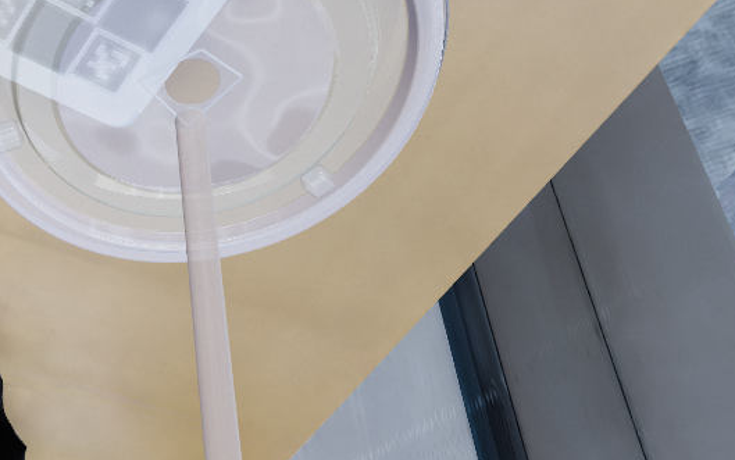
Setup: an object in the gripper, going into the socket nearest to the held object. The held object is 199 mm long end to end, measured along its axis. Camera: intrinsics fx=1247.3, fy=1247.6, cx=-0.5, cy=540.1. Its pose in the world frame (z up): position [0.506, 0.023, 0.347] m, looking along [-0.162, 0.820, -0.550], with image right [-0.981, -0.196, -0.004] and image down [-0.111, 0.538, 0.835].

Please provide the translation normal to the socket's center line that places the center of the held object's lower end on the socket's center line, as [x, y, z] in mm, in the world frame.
[-1.3, 2.6, 0.0]

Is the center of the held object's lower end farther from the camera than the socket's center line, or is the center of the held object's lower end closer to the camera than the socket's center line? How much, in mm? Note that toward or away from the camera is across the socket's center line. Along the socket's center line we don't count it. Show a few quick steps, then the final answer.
Leading end at (189, 119), socket at (186, 89)
Gap along the axis ≈ 13.4 mm
Pushed straight in, it lands at (184, 77)
Its miss has a component of 12.1 px closer to the camera
Scale that way ≈ 4.1 px/mm
Offset = 12.1 / 4.1 = 3.0 mm
Answer: 3.0 mm closer

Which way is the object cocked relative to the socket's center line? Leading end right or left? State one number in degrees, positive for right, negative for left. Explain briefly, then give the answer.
Leading end at (189, 119)
50 mm back along its center line: (207, 304)
If it were straight, that would be at (212, 304)
The difference has a component of 4.5 px left
At about 5.78 px/mm, that's 4.5 / 5.78 = 0.8 mm
Its rear end leans asin(0.8 / 50) = 1° that way, so its leading end points right
Answer: 1

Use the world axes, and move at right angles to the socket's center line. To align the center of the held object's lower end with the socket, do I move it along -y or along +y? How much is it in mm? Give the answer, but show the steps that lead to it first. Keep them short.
Move right ≈ 0.1 mm, along [-0.91, -0.41, 0.00]
Move farther from the camera ≈ 2.9 mm, along [-0.41, 0.91, 0.00]
y: 0.1 × -0.41 + 2.9 × 0.91 = 2.6 mm
Answer: 2.6 mm +y

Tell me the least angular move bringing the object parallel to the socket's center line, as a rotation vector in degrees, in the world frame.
[0, -1, 0]

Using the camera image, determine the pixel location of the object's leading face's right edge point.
(205, 117)

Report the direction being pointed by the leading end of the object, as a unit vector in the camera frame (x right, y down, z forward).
[0.02, -0.84, 0.55]

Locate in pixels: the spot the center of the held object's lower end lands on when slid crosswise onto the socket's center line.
(191, 131)
